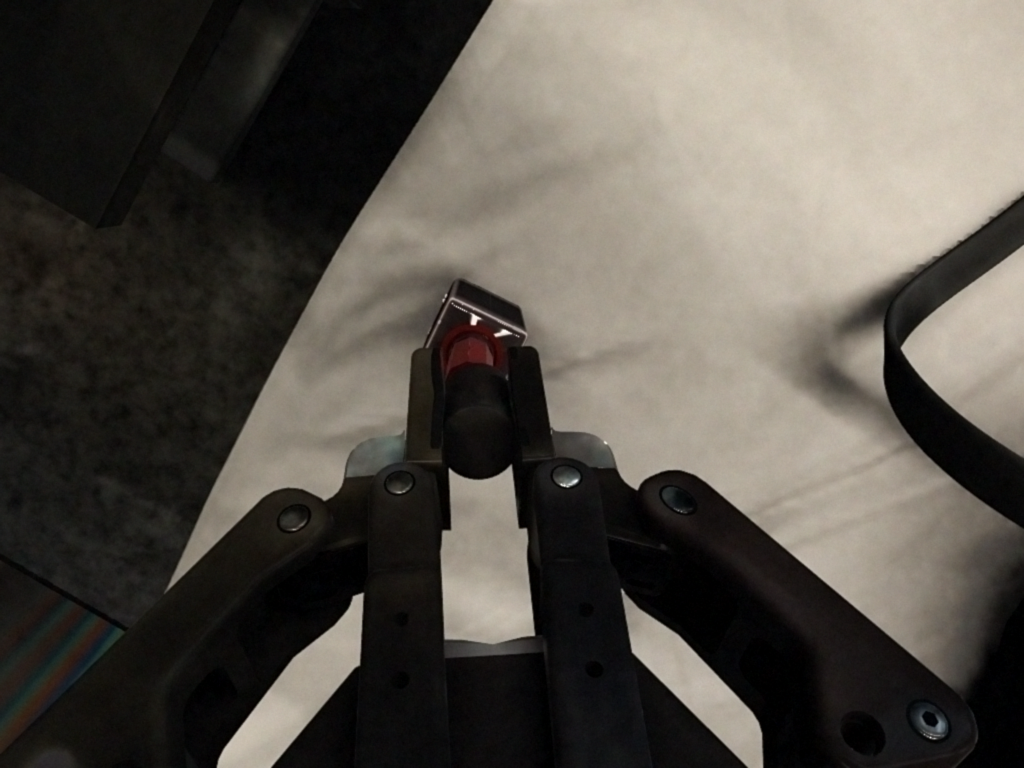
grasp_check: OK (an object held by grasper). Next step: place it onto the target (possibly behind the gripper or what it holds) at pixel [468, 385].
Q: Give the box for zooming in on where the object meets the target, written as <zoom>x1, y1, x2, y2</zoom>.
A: <zoom>410, 330, 540, 460</zoom>
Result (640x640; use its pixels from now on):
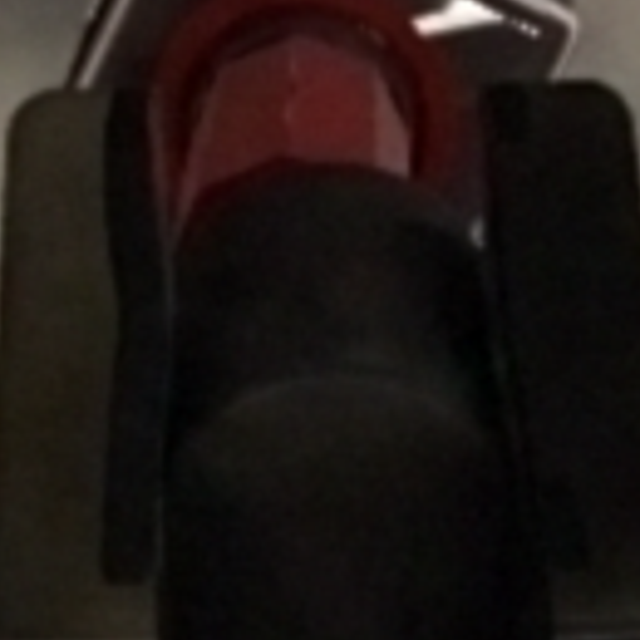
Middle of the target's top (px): (287,273)
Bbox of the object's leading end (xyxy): [169, 159, 495, 471]
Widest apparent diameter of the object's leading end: 328 px
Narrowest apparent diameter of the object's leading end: 311 px
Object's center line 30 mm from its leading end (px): (337,517)
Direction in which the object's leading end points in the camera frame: [-0.05, -0.27, 0.96]
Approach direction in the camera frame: [-0.04, -0.28, 0.96]
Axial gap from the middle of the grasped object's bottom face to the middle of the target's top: 1.7 mm
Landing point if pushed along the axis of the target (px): (333,308)
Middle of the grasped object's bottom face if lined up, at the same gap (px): (286,282)
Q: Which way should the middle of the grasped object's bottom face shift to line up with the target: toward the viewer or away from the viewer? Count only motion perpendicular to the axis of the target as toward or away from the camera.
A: Toward
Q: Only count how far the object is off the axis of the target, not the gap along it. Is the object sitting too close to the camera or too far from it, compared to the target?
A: Too far
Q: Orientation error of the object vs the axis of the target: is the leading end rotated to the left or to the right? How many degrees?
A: Left, 0.5°
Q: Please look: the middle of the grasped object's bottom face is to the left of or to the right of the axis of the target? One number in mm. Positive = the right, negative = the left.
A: +2.4
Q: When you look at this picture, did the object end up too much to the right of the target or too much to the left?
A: right
